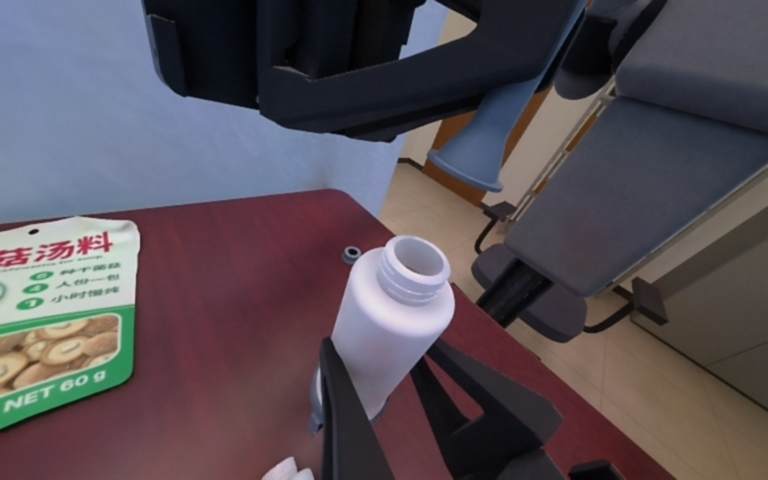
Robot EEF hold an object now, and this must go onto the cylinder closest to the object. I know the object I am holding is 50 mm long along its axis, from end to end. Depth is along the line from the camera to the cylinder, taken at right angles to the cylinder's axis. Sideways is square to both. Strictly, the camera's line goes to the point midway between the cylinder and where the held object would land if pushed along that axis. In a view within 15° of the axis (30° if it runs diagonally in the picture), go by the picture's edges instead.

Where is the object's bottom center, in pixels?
(463, 171)
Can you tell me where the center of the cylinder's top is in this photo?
(419, 255)
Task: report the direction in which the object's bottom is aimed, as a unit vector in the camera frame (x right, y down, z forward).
[-0.35, 0.76, 0.55]
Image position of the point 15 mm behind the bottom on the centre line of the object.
(497, 113)
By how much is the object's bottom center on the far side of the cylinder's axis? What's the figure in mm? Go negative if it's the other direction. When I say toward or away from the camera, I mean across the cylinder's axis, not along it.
1
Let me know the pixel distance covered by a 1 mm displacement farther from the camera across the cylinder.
1.6
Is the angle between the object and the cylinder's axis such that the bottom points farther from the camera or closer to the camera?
Closer
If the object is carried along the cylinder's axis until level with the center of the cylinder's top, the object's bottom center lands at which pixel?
(419, 254)
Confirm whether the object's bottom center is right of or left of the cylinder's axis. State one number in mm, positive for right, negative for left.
0
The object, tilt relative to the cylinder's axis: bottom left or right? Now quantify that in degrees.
3.1° left
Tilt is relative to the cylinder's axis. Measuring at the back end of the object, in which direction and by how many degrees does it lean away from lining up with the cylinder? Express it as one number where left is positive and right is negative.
-3.1°
